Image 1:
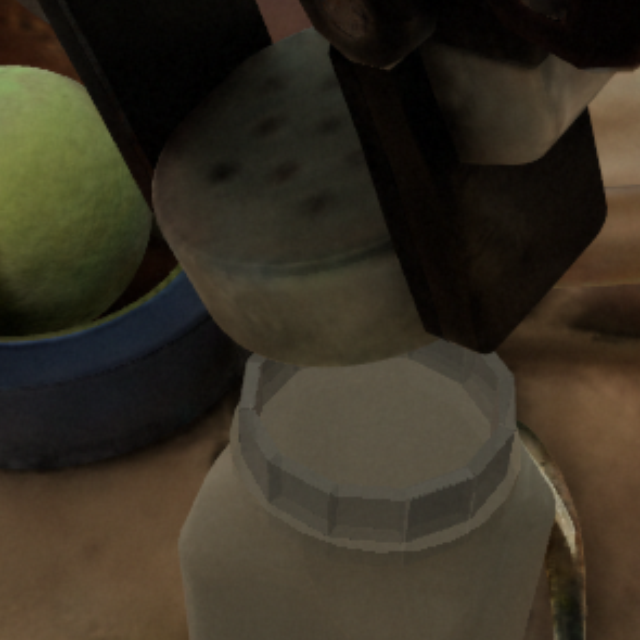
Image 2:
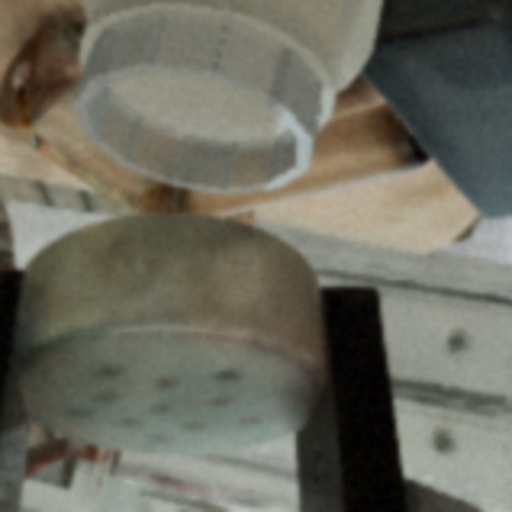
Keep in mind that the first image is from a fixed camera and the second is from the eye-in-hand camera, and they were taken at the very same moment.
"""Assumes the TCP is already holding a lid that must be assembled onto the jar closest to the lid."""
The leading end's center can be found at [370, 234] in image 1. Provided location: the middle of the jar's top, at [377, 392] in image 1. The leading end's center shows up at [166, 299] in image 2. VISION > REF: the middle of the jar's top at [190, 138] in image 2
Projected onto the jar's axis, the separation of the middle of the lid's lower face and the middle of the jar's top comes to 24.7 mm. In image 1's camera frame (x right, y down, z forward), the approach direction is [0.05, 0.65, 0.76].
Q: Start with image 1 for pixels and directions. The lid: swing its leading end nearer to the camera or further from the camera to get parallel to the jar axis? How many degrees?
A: nearer, 5.3°

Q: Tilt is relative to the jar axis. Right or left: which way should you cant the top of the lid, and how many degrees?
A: Right, 19.2 degrees

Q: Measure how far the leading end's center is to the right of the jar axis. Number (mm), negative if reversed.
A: -2.1

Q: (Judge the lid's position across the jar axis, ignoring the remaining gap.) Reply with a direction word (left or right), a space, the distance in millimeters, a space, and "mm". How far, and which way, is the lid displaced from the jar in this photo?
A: left 2.1 mm
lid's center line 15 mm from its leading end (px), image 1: [329, 136]
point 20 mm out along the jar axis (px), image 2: [158, 265]
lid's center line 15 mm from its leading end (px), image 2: [164, 398]
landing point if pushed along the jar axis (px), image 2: [206, 140]
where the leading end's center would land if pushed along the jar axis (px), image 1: [361, 385]

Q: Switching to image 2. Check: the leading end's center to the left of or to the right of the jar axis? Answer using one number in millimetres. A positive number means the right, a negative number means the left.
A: 2.3

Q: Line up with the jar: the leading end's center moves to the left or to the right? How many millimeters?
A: left, 2.3 mm
